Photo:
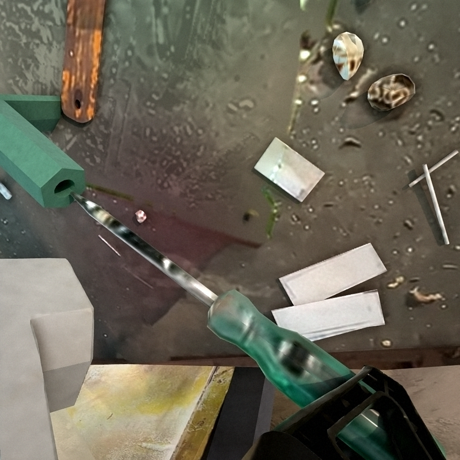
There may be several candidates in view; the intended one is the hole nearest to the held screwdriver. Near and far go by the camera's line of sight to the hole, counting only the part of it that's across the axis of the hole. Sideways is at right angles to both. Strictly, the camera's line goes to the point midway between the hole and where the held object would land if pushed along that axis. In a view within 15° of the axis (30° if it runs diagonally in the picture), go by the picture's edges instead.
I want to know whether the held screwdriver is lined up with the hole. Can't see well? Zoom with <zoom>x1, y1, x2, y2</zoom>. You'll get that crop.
<zoom>20, 150, 120, 250</zoom>
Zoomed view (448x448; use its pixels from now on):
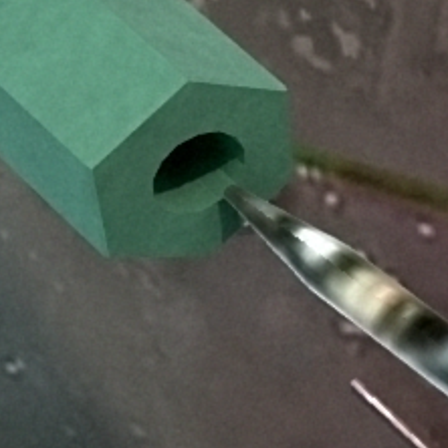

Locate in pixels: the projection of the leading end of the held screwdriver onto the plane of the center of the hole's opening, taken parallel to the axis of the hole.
[223, 185]

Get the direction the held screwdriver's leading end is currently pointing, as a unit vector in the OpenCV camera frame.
[-0.80, -0.55, 0.26]

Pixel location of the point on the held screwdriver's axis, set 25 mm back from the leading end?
[410, 329]

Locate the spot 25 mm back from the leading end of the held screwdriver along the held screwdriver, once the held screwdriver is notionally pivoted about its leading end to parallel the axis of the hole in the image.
[398, 343]

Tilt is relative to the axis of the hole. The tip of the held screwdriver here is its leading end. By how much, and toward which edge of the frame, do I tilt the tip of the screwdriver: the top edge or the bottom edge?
4° toward the top edge

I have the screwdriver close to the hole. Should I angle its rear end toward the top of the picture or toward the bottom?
Bottom

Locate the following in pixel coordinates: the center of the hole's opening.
[200, 173]

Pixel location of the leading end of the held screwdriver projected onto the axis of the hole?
[207, 179]

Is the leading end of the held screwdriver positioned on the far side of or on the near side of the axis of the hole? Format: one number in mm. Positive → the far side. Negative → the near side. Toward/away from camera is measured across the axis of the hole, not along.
3.4
